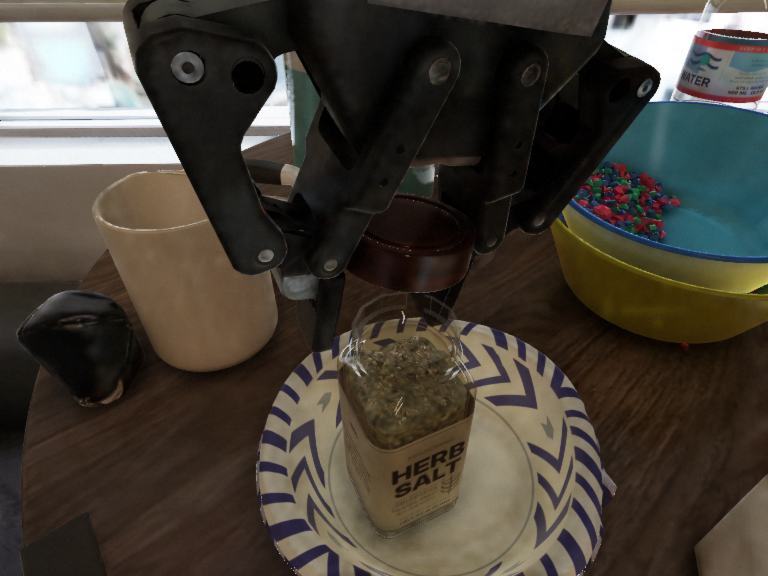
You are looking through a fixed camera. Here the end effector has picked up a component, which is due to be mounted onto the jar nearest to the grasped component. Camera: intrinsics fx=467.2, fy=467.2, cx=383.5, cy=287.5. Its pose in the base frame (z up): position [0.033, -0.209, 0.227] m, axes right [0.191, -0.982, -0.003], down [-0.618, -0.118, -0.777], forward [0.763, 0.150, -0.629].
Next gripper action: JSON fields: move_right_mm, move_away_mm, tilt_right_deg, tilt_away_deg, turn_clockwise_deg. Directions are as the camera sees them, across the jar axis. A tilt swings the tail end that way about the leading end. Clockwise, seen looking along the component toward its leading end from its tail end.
{"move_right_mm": 2.1, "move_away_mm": -7.3, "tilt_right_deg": -7, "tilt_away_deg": -5, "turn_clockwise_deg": 0}
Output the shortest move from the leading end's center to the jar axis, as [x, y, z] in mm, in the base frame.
[-7.0, -3.1, 0.0]
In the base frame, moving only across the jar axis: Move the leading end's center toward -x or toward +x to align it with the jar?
-x
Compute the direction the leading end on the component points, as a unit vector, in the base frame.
[-0.10, 0.11, -0.99]
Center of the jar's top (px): (406, 325)
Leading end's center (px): (402, 254)
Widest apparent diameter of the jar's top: 108 px
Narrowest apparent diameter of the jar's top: 75 px
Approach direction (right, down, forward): [0.00, 0.78, 0.63]
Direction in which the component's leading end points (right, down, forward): [-0.12, 0.82, 0.56]
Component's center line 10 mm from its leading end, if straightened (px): (402, 228)
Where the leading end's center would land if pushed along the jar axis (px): (400, 311)
